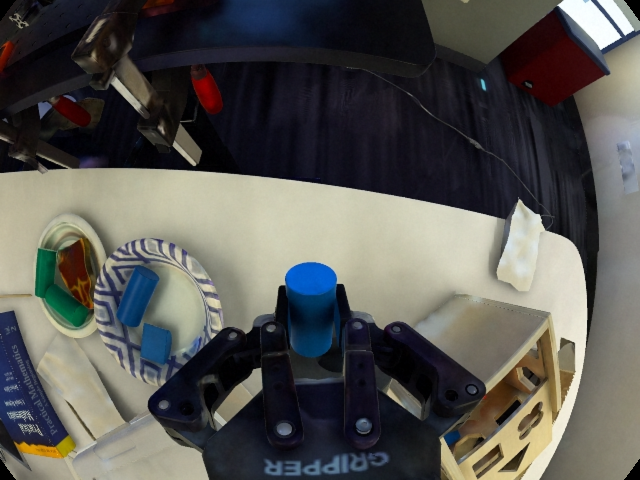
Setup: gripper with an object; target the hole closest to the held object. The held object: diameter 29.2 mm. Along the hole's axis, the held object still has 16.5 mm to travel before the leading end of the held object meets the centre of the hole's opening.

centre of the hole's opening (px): [338, 354]
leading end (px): [311, 340]
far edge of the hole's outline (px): [337, 337]
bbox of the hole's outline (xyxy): [315, 337, 361, 372]
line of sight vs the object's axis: 37°
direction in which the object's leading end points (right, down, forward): [-0.02, 0.85, 0.53]
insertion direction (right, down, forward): [0.00, 0.89, 0.46]
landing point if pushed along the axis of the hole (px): [311, 354]
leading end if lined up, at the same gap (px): [339, 339]
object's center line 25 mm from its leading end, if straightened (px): [310, 315]
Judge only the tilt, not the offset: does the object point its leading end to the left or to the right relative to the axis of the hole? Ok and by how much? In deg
1° left
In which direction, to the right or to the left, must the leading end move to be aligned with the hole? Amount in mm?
20.0 mm right
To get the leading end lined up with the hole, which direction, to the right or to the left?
right
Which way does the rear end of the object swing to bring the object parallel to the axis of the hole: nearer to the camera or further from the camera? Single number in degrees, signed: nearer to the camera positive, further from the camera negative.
-5
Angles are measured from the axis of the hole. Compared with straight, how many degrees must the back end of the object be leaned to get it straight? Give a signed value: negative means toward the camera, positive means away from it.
+5°
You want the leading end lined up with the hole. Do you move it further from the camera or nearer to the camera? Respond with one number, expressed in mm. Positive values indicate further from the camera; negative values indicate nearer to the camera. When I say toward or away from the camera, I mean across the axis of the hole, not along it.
1.4
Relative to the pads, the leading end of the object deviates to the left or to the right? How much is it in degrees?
1° right
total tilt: 5°
